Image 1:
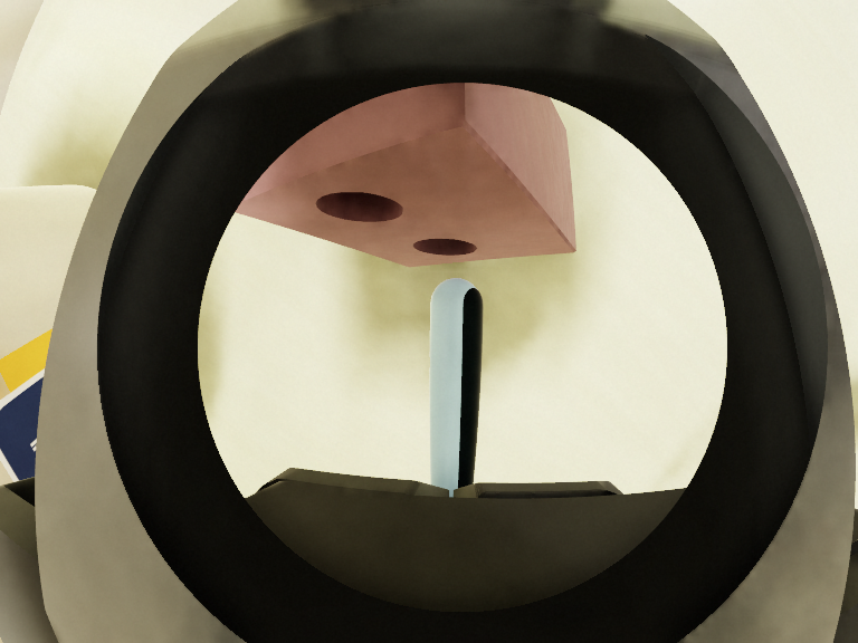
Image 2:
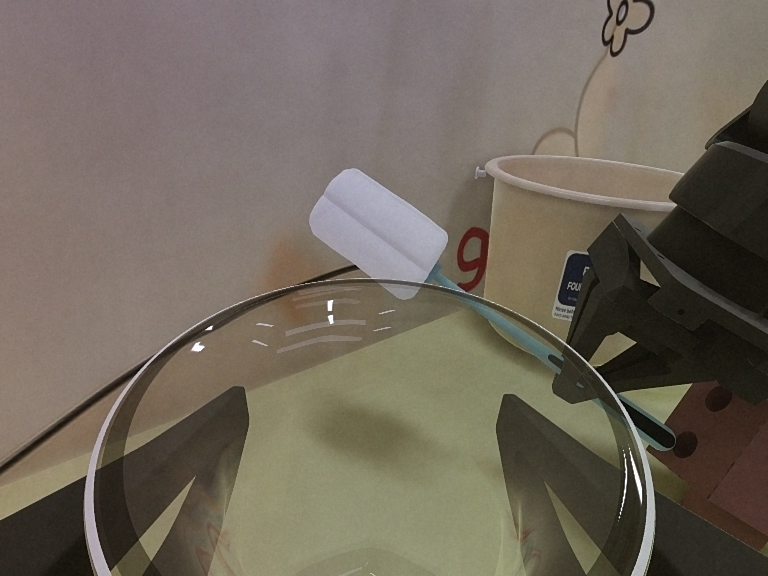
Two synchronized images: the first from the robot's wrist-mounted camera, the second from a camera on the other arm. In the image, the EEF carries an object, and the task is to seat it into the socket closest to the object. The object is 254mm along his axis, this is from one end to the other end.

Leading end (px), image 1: (457, 278)
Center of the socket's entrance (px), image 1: (445, 247)
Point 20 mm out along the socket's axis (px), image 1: (443, 323)
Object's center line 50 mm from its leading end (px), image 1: (449, 468)
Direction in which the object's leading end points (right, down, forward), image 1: [0.04, -0.99, 0.15]
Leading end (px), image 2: (670, 444)
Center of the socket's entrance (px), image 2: (684, 444)
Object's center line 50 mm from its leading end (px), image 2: (603, 396)
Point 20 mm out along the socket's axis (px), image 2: (655, 427)
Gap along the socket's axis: 7.8 mm
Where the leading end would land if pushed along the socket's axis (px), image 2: (682, 451)
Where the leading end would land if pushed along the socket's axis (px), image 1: (457, 250)
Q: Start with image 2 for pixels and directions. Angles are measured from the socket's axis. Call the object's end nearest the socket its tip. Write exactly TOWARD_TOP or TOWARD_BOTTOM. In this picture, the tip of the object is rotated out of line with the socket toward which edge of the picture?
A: TOWARD_BOTTOM
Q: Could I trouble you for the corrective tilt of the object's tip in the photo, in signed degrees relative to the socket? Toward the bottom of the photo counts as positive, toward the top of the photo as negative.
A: -4°
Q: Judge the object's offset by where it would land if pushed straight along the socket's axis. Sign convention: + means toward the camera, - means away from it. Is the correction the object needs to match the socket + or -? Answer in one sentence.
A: The correction is -.
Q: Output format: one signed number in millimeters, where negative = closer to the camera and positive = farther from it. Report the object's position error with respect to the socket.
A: -1.2
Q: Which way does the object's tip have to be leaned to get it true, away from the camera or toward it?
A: Toward
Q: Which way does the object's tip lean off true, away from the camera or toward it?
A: Away
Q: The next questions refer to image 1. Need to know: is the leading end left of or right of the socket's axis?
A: Right
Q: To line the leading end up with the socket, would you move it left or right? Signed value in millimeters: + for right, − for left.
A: -3.3
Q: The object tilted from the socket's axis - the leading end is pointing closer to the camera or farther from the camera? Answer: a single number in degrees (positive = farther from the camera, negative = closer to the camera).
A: 5
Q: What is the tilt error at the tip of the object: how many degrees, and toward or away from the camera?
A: 5° away from the camera
